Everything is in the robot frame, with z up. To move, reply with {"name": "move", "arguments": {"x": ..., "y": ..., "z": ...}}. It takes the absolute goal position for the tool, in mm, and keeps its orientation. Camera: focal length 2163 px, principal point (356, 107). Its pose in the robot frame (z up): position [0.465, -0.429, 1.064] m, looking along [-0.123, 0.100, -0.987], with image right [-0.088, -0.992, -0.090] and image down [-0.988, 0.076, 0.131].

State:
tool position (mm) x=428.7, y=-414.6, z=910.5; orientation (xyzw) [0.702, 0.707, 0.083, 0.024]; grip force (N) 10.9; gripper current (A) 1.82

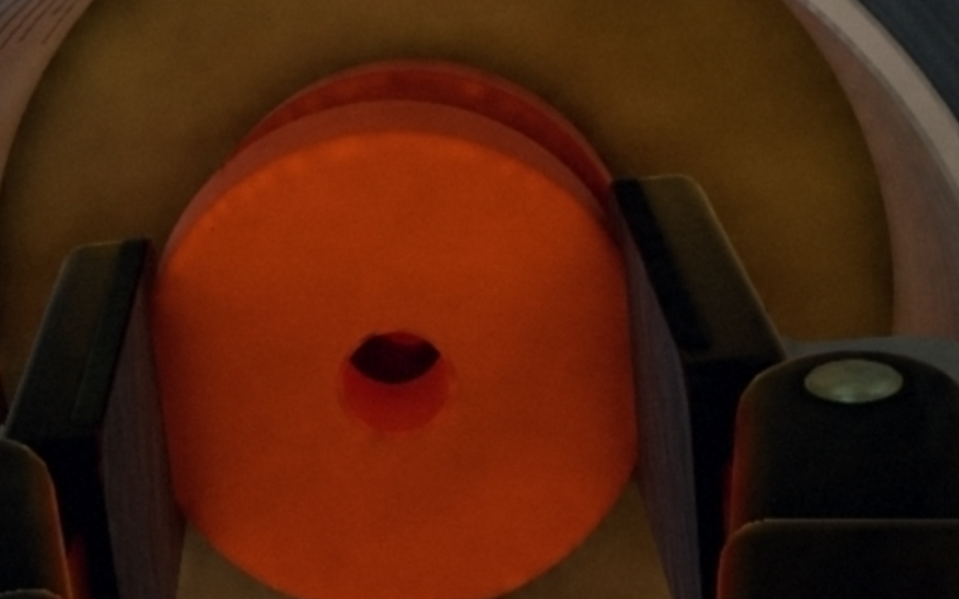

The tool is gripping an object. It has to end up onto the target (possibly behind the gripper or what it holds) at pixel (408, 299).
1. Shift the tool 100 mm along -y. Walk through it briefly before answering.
Now at x=428.7, y=-414.6, z=910.5
Move by x=0.0, y=-100.0, z=0.0
x: 428.7 + 0.0 = 428.7
y: -414.6 - 100.0 = -514.6
z: 910.5 + 0.0 = 910.5
Answer: {"name": "move", "arguments": {"x": 428.7, "y": -514.6, "z": 910.5}}

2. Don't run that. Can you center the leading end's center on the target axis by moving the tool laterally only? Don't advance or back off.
{"name": "move", "arguments": {"x": 429.0, "y": -415.0, "z": 910.5}}
